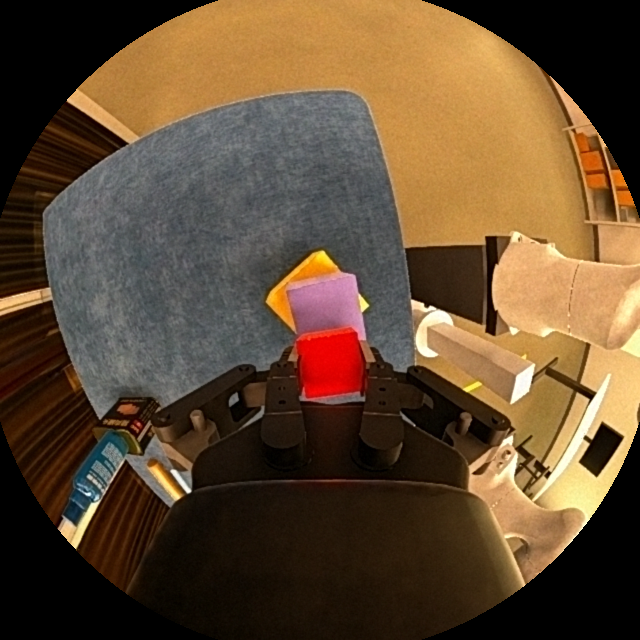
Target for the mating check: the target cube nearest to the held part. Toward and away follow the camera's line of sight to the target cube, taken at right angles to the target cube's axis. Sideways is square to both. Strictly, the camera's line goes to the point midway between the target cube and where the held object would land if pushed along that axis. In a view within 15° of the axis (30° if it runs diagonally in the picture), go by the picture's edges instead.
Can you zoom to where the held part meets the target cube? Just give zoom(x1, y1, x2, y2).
zoom(210, 220, 440, 450)
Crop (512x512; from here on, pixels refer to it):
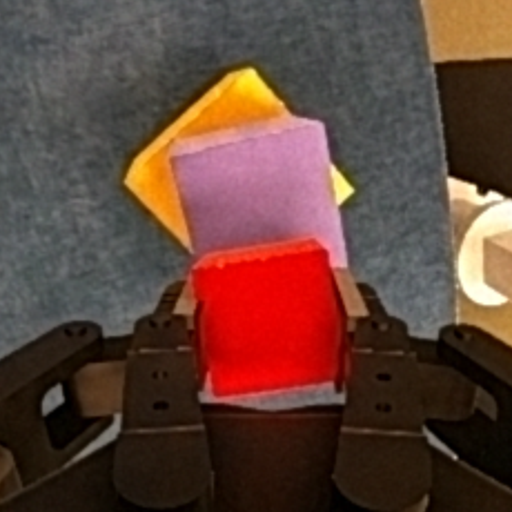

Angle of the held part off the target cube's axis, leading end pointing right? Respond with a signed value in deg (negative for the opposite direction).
4

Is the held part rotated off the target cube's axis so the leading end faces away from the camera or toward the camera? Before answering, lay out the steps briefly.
Leading end at [269, 299]
30 mm back along its center line: [269, 322]
If it were straight, that would be at [291, 343]
The difference has a component of 26.8 px toward the camera
At about 3.31 px/mm, that's 26.8 / 3.31 = 8.1 mm
Its rear end leans asin(8.1 / 30) = 16° that way, so its leading end points away from the camera
=> away

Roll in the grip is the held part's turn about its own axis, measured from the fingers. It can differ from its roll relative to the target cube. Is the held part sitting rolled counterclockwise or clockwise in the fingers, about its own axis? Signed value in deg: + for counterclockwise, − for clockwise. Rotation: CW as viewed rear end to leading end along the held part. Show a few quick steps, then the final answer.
Across its leading end, its midline runs from [215, 307] to [323, 291]
Square in the fingers, that would run from [214, 299] to [324, 299]
So it's rolled about 9° counterclockwise
=> 9

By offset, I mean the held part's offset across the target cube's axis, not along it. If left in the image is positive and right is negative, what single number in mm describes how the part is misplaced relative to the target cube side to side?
+12.8 mm

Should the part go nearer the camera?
Yes

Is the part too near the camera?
No

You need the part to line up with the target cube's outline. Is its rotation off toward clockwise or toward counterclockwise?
It's off toward clockwise.

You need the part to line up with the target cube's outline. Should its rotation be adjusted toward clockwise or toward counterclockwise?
It should be adjusted toward counterclockwise.

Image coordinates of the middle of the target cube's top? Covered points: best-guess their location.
[264, 214]

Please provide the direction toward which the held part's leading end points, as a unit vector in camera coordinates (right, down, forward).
[0.05, -0.05, 1.00]

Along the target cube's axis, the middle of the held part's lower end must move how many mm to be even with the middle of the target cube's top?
9.9 mm

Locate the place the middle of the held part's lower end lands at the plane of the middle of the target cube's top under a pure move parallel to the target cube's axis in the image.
[263, 288]

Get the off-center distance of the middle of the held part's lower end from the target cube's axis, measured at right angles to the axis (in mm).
25.3 mm
